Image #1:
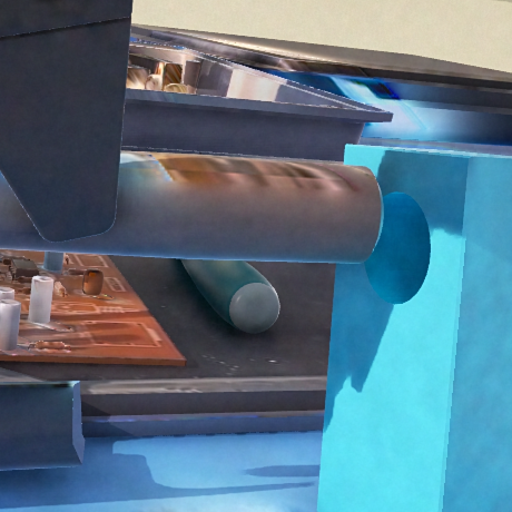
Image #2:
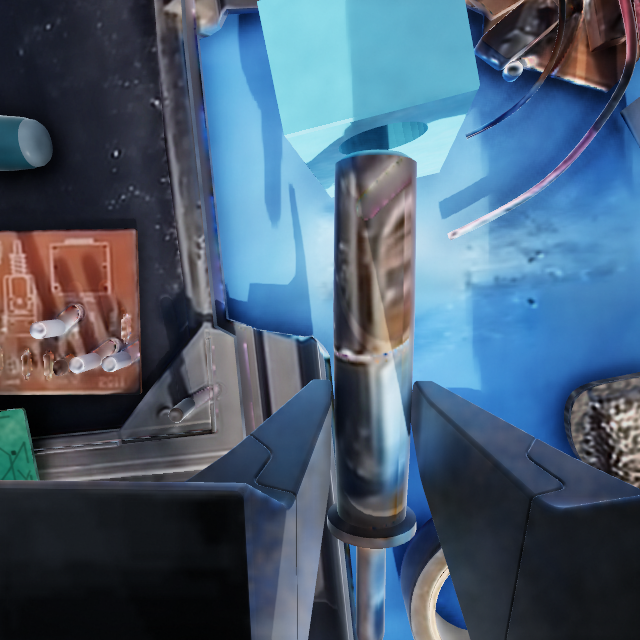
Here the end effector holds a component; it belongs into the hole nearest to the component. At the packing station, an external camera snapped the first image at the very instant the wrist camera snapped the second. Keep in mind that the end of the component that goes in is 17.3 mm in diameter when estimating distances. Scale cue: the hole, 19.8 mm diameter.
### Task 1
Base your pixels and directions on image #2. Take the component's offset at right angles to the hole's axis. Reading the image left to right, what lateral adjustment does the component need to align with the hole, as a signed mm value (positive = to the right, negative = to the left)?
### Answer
+2.2 mm
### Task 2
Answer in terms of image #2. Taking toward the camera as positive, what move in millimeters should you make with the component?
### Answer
-5.6 mm
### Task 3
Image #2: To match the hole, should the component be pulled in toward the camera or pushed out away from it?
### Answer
Pushed out
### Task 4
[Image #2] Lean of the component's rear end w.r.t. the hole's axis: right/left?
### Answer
Left
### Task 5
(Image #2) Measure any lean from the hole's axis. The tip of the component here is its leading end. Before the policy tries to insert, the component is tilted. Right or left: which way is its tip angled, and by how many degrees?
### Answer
Right, 12 degrees
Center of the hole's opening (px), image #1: [395, 248]
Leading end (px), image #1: [368, 215]
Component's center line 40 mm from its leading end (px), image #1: [146, 204]
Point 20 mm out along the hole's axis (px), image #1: [299, 247]
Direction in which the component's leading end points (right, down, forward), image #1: [0.94, 0.04, 0.33]
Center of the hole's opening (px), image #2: [382, 139]
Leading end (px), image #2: [375, 157]
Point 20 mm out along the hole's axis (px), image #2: [399, 229]
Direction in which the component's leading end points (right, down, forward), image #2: [0.00, -1.00, -0.09]
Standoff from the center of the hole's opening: 0.0047 m
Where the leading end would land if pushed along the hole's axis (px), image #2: [371, 135]
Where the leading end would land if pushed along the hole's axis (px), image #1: [390, 215]
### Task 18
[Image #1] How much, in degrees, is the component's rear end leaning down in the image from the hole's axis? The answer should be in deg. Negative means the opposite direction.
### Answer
-1
